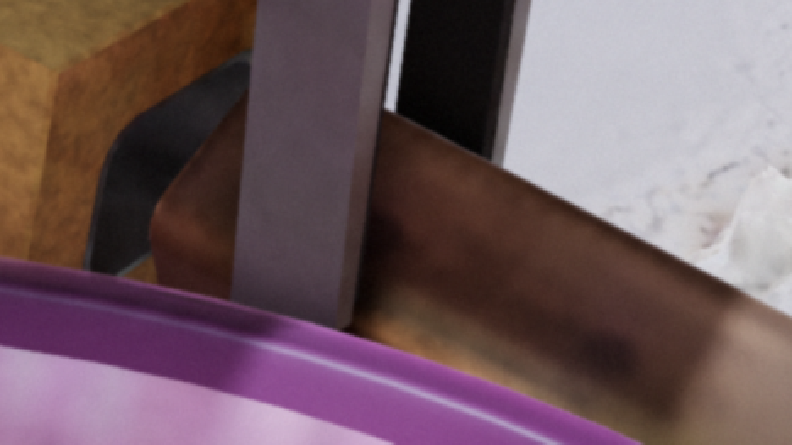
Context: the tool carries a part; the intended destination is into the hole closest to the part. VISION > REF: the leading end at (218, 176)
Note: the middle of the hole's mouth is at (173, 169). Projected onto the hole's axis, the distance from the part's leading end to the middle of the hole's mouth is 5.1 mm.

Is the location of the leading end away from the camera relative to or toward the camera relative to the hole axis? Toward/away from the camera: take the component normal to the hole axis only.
Away
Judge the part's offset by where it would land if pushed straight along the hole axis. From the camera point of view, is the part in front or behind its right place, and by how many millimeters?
Behind, 1.8 mm
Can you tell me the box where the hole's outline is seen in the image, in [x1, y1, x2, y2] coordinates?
[83, 47, 258, 297]
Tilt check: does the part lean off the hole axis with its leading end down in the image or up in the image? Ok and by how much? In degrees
0°
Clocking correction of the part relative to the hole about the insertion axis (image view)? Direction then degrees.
CW 27 deg
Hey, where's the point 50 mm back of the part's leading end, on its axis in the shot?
(569, 361)
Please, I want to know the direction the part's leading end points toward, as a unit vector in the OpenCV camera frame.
[-0.84, -0.42, 0.34]
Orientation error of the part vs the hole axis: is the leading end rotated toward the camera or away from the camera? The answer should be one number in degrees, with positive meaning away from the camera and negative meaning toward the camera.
-1
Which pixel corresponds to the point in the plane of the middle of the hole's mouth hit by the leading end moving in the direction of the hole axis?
(184, 159)
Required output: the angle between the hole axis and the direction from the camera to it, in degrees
66°
